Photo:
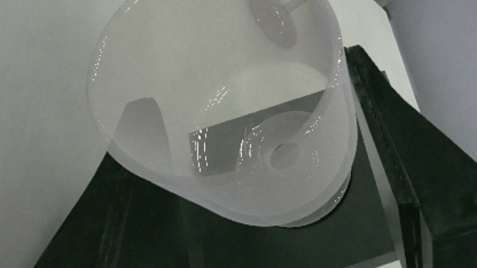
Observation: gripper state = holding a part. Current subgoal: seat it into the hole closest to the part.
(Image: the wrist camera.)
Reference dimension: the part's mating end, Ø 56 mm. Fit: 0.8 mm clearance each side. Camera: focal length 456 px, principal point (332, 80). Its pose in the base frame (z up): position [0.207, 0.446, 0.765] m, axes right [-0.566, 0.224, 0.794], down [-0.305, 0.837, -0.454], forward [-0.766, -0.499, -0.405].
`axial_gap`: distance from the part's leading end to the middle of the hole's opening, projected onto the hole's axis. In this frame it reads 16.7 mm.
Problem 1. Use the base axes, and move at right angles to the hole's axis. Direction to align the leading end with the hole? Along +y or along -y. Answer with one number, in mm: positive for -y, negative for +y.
3.4
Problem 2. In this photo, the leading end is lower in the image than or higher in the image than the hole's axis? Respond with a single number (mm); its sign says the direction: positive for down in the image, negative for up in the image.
3.0
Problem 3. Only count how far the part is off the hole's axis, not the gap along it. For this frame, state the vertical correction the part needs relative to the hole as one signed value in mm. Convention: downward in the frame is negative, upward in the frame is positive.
+3.0 mm
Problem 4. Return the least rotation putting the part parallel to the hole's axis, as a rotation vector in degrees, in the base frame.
[2, 1, -3]
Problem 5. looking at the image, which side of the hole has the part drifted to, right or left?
right
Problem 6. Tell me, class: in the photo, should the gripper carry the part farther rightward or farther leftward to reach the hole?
It should carry it farther leftward.
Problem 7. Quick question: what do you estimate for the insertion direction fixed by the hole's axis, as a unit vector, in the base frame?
[-0.89, 0.00, -0.46]
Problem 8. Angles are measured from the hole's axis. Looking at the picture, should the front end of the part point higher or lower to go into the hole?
lower
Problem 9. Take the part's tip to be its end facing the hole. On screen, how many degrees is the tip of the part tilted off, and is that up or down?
3°, up
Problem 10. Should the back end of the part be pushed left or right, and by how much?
Left, 2°
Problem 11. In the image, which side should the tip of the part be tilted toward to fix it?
Right
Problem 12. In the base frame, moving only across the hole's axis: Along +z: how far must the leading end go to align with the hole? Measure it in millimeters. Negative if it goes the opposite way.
-1.1
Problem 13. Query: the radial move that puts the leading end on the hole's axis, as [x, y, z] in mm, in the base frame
[0.6, -3.4, -1.1]
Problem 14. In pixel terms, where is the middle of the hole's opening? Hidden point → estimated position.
(297, 172)
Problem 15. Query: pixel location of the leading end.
(293, 167)
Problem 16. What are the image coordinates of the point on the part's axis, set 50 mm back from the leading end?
(269, 134)
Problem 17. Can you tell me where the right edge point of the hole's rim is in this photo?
(352, 169)
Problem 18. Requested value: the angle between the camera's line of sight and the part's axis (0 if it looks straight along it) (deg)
18°
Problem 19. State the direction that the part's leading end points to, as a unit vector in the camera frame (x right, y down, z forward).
[0.11, 0.43, 0.90]
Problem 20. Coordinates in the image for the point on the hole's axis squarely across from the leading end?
(290, 161)
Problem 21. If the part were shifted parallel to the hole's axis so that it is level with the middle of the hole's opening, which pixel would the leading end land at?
(300, 177)
